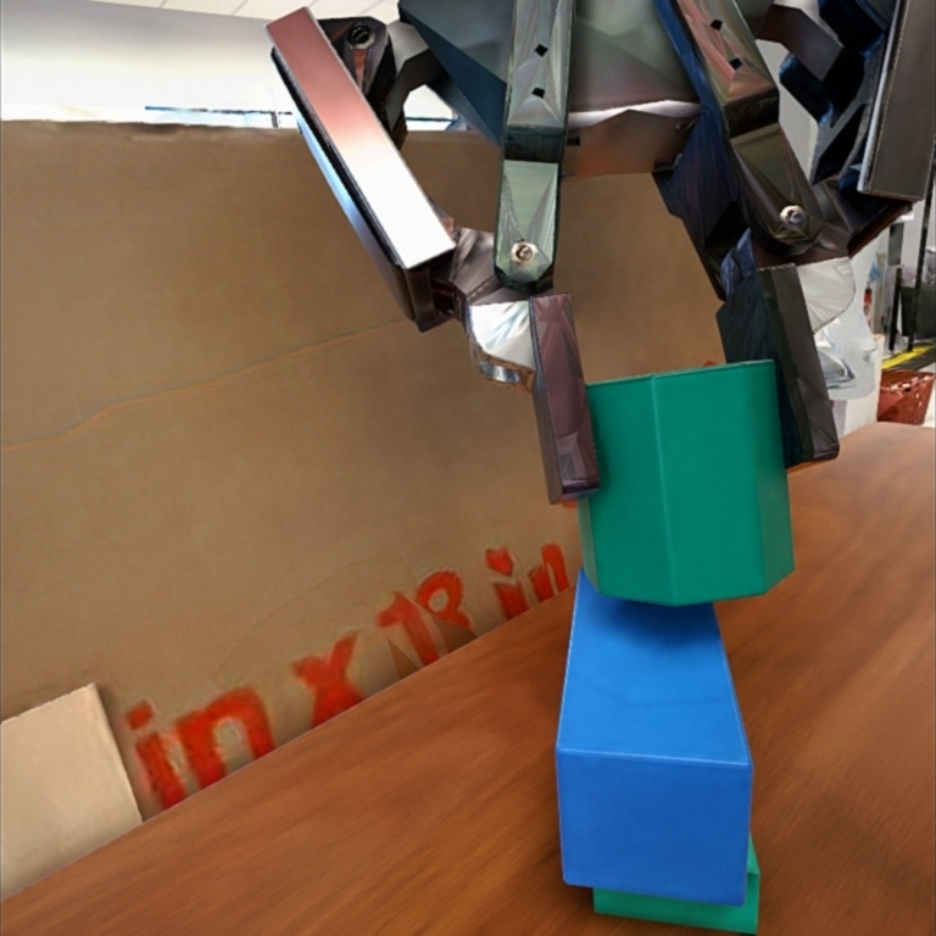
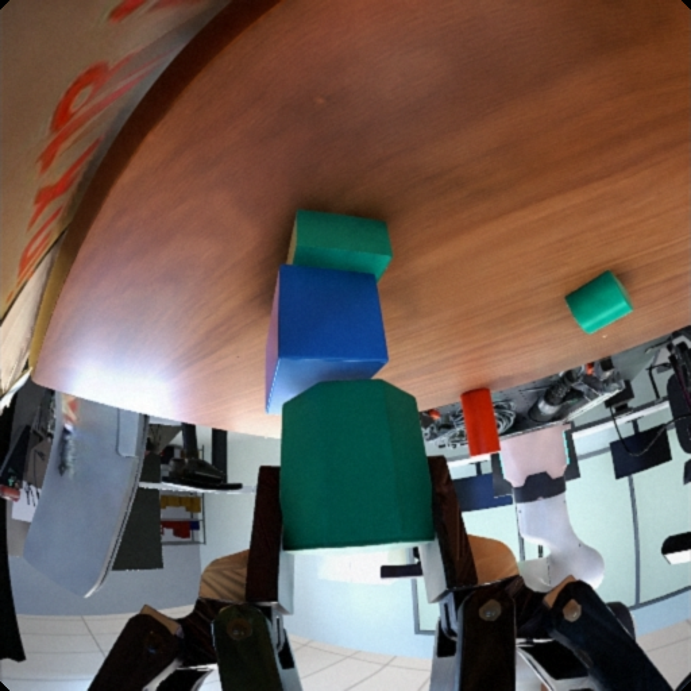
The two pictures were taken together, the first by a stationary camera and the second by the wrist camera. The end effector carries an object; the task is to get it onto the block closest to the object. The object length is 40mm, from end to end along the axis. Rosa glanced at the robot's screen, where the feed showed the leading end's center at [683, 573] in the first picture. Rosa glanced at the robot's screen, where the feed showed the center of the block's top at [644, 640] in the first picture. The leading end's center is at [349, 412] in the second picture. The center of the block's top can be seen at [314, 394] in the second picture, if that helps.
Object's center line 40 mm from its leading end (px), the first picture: [664, 374]
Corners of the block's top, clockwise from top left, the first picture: [577, 565], [706, 567], [756, 767], [553, 749]
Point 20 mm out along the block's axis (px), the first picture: [643, 547]
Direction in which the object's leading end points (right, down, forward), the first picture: [0.13, 0.99, 0.09]
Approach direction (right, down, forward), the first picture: [0.10, 0.94, 0.32]
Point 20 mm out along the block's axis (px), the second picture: [317, 455]
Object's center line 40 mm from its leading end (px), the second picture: [359, 550]
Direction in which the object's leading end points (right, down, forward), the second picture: [-0.06, -0.78, 0.62]
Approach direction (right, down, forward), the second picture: [-0.08, -0.91, 0.42]
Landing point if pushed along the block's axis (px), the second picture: [346, 384]
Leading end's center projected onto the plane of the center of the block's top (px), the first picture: [683, 611]

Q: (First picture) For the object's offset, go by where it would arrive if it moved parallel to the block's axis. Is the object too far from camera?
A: Yes

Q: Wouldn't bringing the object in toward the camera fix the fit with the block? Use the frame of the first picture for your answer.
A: Yes

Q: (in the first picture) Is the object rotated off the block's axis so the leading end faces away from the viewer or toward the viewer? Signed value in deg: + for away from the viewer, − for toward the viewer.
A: -12.6

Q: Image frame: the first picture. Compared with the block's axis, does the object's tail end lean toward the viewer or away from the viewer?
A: Away

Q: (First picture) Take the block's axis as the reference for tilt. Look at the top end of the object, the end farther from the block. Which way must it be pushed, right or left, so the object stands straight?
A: Right

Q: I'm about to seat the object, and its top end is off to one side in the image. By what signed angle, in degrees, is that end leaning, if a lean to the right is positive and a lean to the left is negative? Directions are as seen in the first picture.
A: -5.2°

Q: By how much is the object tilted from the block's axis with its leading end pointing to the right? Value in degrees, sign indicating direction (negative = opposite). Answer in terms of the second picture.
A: +1.2
